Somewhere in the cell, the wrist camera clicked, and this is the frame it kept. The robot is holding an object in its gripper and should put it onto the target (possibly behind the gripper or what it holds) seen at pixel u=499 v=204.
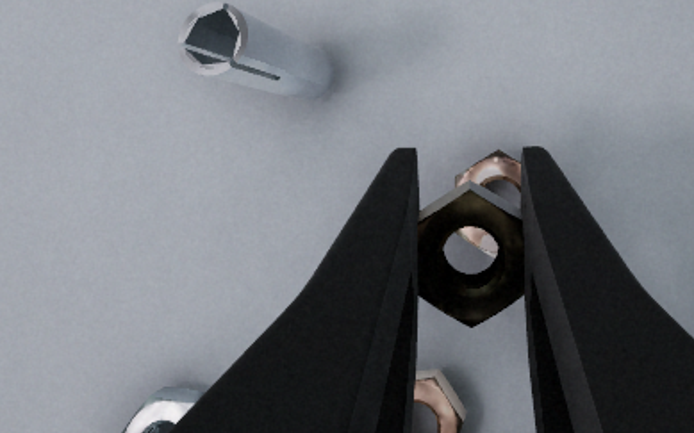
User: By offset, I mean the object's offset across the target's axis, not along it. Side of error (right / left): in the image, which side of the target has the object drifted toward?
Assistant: Left

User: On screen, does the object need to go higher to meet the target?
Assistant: Yes

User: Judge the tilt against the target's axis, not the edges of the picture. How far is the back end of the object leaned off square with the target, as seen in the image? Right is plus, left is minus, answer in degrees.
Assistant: 6°

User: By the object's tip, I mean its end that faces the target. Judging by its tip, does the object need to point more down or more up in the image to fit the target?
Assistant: down
